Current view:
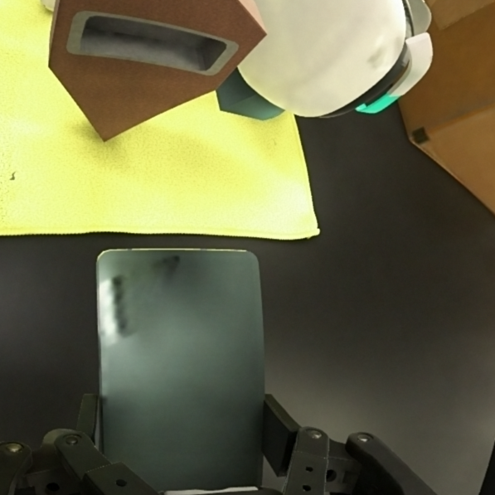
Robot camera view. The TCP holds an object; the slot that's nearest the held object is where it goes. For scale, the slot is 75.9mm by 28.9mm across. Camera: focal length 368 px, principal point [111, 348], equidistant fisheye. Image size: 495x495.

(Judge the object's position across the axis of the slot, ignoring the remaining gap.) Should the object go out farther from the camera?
No

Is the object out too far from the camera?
Yes

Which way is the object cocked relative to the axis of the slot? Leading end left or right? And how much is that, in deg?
Right, 0.1°

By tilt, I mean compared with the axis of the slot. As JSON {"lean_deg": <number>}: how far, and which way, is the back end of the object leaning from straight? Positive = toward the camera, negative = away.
{"lean_deg": 3.9}

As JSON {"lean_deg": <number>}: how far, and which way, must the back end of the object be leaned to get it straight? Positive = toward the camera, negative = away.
{"lean_deg": -3.9}

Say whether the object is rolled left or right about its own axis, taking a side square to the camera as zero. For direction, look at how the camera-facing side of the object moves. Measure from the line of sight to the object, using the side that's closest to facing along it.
Right

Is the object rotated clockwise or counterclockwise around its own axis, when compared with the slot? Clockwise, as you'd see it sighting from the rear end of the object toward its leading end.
Counterclockwise

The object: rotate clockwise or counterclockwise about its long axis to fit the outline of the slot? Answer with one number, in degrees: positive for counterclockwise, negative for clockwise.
-13.5

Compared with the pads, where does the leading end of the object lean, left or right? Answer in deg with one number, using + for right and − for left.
-0.8
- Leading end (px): [176, 254]
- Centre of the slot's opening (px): [154, 43]
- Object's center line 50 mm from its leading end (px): [181, 364]
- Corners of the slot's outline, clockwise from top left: [87, 14], [230, 43], [206, 72], [77, 51]
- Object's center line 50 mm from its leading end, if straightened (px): [181, 363]
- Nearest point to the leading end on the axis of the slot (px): [176, 248]
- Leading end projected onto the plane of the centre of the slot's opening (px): [156, 58]
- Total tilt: 3.9°
